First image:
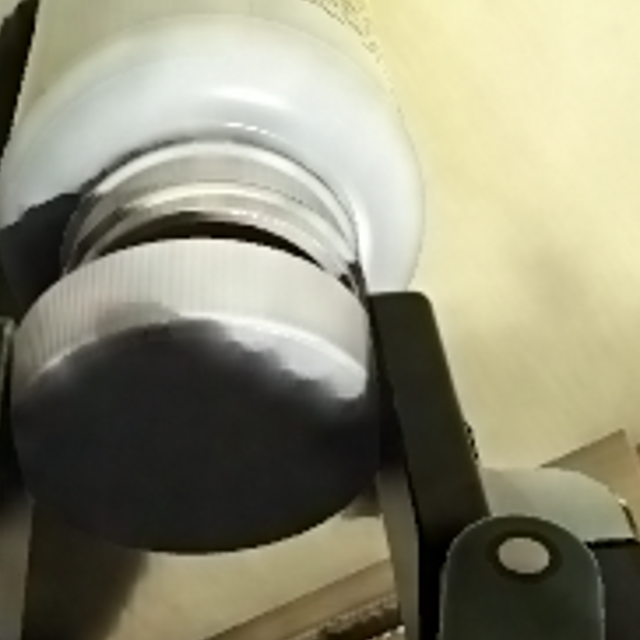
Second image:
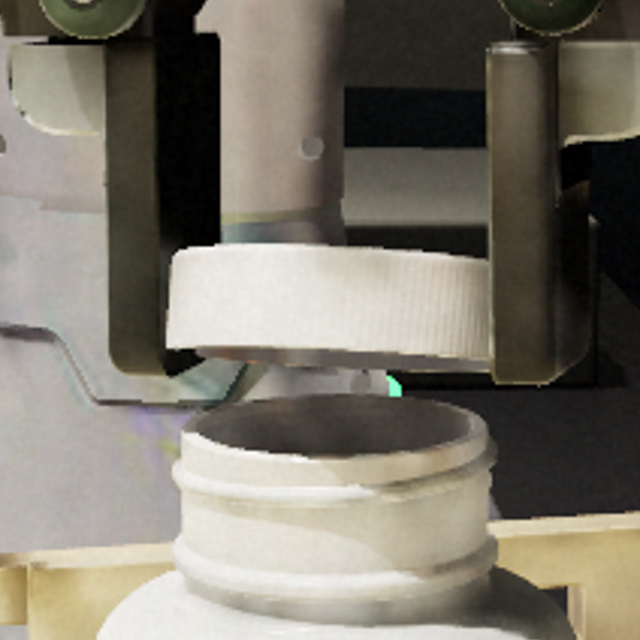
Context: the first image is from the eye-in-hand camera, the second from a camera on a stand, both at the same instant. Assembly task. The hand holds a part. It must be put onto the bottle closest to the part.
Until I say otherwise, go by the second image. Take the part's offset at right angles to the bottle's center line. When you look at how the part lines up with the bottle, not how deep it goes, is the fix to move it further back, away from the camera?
Yes
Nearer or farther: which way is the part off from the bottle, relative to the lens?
Nearer
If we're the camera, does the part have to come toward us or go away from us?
away from us
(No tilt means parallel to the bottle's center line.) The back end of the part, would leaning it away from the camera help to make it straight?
No
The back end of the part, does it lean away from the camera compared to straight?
Yes
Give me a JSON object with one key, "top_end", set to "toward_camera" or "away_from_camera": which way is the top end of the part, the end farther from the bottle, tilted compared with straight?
{"top_end": "away_from_camera"}
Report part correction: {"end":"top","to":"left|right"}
{"end":"top","to":"left"}
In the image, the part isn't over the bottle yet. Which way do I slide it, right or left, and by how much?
Left, 1.3 mm
